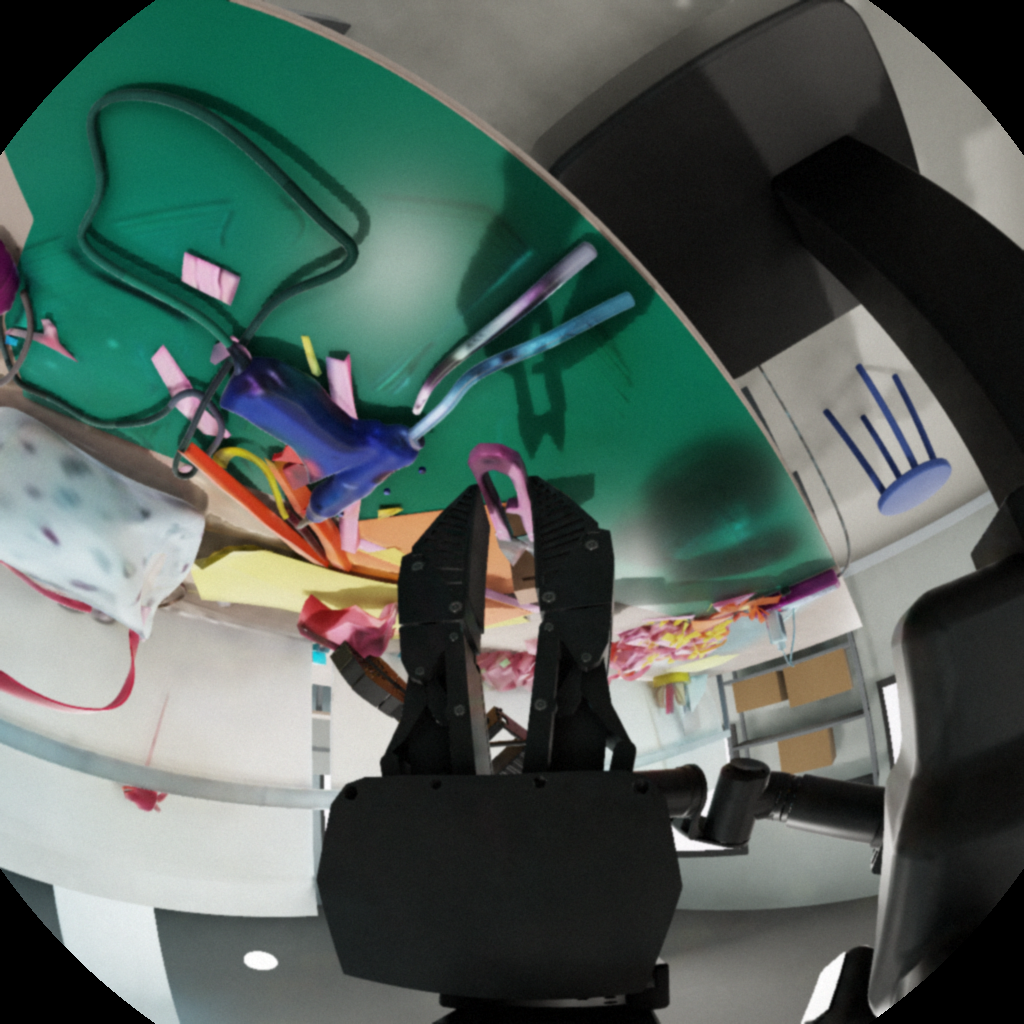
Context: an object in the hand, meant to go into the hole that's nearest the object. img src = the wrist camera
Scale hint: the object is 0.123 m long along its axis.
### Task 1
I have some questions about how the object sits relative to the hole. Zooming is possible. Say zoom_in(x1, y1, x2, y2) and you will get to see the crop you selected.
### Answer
zoom_in(470, 470, 620, 620)
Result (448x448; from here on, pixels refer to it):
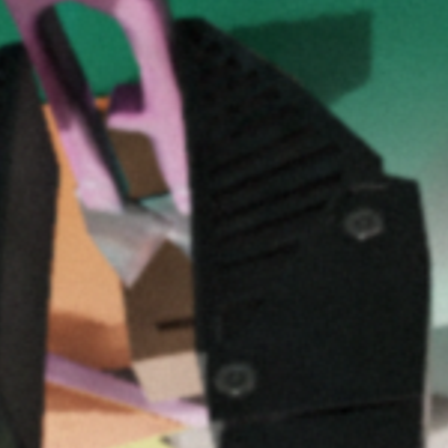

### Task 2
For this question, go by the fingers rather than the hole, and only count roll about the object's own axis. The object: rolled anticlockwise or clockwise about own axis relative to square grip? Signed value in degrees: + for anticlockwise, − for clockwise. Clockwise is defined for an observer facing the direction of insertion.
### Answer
-7

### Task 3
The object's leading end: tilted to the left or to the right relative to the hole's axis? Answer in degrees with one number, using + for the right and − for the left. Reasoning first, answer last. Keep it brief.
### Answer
Leading end at (173, 286)
50 mm back along its center line: (136, 180)
If it were straight, that would be at (138, 180)
The difference has a component of 1.4 px to the left
At about 5.47 px/mm, that's 1.4 / 5.47 = 0.3 mm
Its back end leans asin(0.3 / 50) = 0° that way
=> 0

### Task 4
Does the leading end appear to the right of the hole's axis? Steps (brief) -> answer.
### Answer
Leading end at (173, 286), hole at (214, 319)
Gap along the axis ≈ 25.9 mm
Pushed straight in, it lands at (187, 328)
Its miss has a component of 28.9 px to the left
Scale that way ≈ 4.25 px/mm
Offset = 28.9 / 4.25 = 6.8 mm
=> No

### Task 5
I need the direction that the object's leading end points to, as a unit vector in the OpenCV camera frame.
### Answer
[0.17, 0.50, 0.85]

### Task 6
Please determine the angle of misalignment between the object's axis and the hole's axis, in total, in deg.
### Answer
0
